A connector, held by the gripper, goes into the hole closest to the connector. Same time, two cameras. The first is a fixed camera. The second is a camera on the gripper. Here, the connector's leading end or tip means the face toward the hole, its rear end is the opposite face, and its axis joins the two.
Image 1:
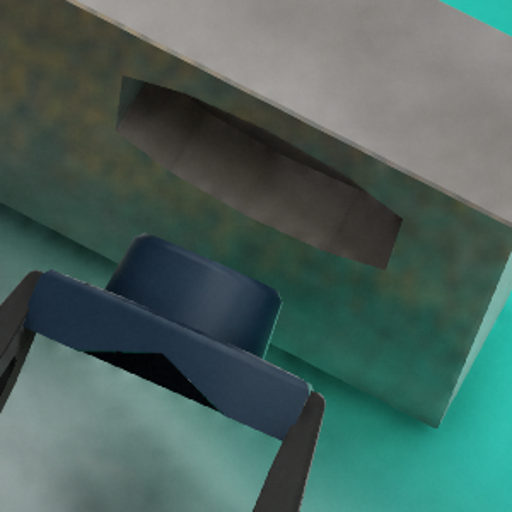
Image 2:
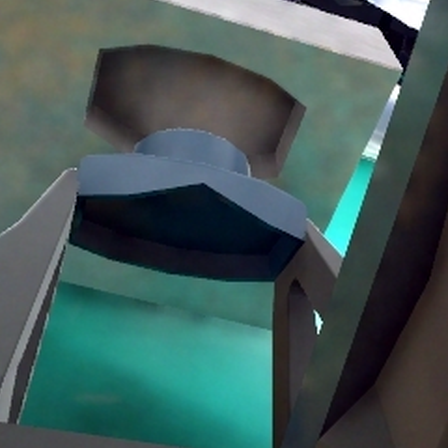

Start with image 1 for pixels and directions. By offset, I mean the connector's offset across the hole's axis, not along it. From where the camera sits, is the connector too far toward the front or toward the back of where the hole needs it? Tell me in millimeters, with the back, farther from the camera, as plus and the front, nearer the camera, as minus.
+2 mm

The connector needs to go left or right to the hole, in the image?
Left

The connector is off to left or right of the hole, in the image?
Right

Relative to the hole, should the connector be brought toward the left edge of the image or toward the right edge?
It should be brought toward the left edge.

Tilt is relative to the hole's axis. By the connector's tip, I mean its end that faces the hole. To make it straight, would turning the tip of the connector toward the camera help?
No

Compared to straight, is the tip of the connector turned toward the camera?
Yes

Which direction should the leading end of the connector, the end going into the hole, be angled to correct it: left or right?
right
